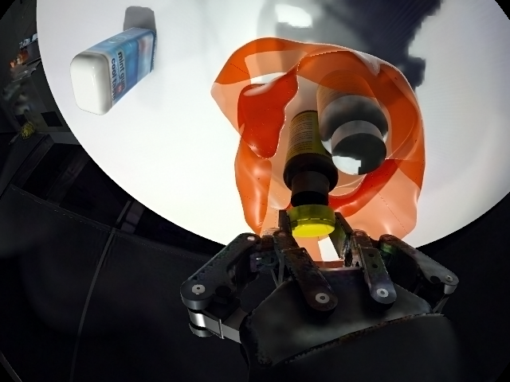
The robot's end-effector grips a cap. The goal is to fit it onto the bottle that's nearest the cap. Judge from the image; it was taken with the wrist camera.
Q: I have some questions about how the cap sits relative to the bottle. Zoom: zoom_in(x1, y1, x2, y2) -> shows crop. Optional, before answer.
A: zoom_in(240, 160, 340, 260)
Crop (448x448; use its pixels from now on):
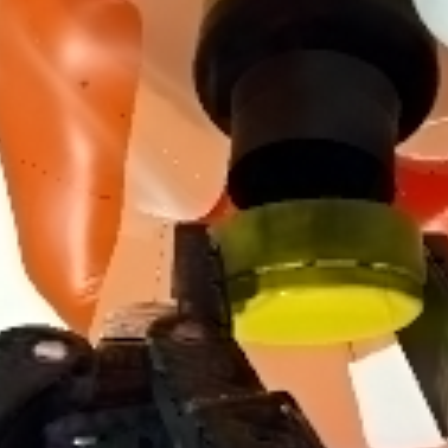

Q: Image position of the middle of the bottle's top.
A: (311, 191)

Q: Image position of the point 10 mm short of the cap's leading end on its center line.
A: (314, 293)

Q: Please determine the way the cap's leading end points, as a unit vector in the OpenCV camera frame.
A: [0.05, -0.90, 0.43]

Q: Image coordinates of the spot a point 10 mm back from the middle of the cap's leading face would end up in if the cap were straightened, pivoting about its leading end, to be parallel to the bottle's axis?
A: (308, 288)

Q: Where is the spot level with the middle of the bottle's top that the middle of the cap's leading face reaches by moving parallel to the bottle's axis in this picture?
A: (313, 198)

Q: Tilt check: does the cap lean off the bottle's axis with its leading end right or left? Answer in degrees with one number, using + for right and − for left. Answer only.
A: -6.0

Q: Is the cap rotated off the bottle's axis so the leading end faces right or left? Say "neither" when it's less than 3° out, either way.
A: Left

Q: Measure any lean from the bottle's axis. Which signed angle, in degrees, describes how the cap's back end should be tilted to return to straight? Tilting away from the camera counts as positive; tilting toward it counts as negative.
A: -12.9°

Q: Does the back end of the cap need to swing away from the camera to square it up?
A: No
